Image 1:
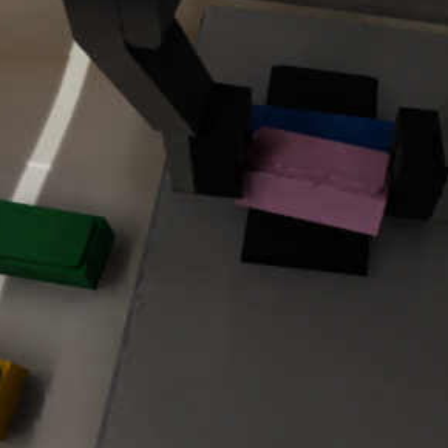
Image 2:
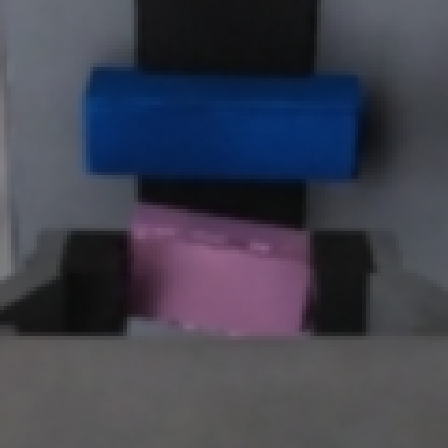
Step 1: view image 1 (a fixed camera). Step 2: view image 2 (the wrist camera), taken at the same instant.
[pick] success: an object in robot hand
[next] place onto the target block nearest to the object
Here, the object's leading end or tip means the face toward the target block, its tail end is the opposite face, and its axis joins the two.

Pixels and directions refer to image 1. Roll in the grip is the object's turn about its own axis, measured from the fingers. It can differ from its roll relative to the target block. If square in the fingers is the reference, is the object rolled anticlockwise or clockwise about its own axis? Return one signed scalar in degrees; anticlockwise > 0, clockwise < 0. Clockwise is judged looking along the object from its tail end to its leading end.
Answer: -10
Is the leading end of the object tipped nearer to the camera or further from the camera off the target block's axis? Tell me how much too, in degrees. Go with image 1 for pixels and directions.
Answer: Nearer, 20°
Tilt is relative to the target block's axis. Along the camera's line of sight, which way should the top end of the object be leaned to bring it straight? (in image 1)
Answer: Toward the camera
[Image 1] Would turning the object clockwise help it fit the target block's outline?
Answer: No.
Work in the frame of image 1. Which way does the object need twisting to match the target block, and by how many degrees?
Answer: Counterclockwise, 9°
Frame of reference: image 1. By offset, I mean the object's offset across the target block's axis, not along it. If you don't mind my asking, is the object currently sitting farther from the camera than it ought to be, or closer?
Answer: closer
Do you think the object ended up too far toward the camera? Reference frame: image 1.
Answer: Yes
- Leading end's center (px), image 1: (313, 198)
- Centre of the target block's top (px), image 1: (319, 133)
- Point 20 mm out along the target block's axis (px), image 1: (327, 74)
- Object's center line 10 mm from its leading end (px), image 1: (318, 161)
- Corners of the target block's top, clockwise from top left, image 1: (233, 100), (410, 122), (409, 167), (224, 145)
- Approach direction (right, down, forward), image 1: [-0.07, 0.38, 0.92]
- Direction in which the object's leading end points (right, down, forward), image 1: [-0.11, 0.67, 0.73]
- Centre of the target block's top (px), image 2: (223, 146)
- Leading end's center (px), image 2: (219, 261)
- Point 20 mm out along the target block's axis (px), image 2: (219, 225)
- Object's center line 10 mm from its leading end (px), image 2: (218, 285)
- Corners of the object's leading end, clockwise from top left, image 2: (137, 202), (316, 233), (299, 320), (121, 290)
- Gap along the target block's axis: 4.0 mm
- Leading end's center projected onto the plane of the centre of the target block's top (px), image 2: (219, 246)
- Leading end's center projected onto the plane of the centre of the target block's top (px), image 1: (311, 206)
